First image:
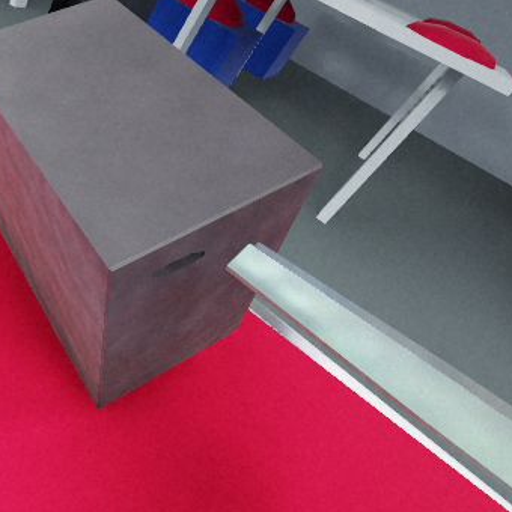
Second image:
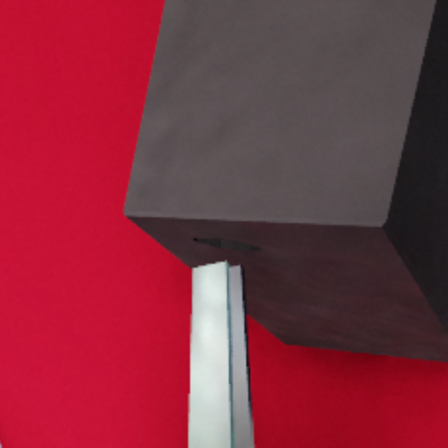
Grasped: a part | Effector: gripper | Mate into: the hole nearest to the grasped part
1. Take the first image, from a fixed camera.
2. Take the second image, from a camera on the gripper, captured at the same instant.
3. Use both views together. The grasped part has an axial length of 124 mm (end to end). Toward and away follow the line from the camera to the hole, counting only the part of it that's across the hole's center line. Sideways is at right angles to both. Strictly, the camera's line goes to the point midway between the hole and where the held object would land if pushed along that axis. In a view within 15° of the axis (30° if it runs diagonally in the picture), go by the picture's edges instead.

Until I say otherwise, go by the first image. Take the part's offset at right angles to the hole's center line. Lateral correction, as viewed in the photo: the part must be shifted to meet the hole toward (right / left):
Left
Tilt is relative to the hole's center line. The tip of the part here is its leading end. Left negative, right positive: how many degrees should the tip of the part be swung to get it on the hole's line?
13°
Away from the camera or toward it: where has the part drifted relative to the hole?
Toward it
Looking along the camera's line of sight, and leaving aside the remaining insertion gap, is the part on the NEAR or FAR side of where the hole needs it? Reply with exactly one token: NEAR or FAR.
NEAR
